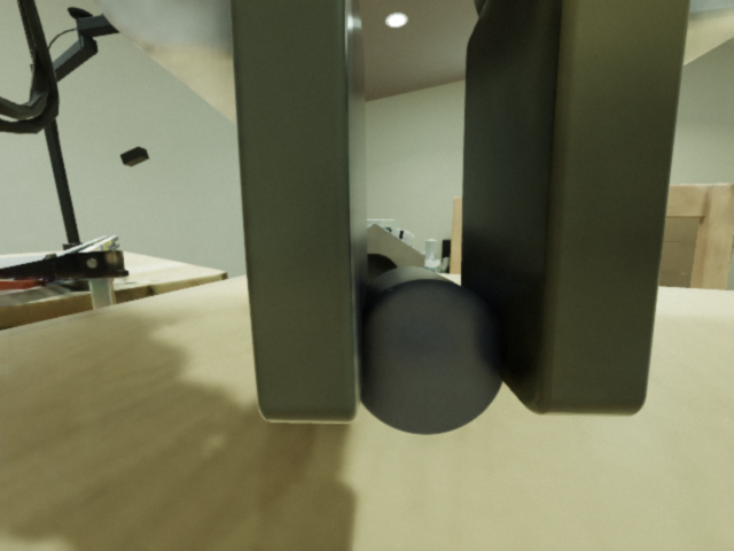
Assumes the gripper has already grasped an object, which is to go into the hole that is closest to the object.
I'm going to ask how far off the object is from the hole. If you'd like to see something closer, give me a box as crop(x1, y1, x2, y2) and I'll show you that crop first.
crop(280, 160, 510, 390)
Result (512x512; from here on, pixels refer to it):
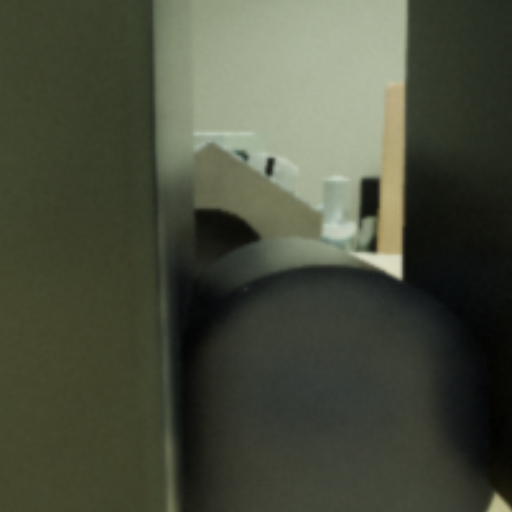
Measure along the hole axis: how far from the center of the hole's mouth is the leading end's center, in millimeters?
Unclear from nearly end-on: probably 34 to 45 mm. A look from the side would settle it.
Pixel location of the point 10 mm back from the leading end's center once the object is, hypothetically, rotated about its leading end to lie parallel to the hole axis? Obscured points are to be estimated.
(312, 428)
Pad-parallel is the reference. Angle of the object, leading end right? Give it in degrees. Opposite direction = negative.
-1
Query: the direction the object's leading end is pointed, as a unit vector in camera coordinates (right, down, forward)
[0.03, -0.10, 0.99]
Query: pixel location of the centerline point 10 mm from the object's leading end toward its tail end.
(310, 410)
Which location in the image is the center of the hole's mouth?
(205, 272)
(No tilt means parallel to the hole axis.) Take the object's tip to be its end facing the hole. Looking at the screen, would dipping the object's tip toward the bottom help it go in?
No
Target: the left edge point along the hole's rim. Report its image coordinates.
(141, 272)
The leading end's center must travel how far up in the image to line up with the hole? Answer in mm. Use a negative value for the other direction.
-3.5
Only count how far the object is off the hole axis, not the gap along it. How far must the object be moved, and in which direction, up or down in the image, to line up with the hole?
3.5 mm down
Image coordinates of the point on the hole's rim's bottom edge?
(205, 334)
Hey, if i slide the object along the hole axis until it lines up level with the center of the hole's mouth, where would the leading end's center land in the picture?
(245, 246)
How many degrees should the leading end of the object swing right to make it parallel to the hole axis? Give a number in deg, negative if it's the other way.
-1
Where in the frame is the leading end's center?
(286, 358)
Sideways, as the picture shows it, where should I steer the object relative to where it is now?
Further left
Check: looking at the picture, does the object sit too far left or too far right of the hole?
Too far right
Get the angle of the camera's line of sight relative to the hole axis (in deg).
12
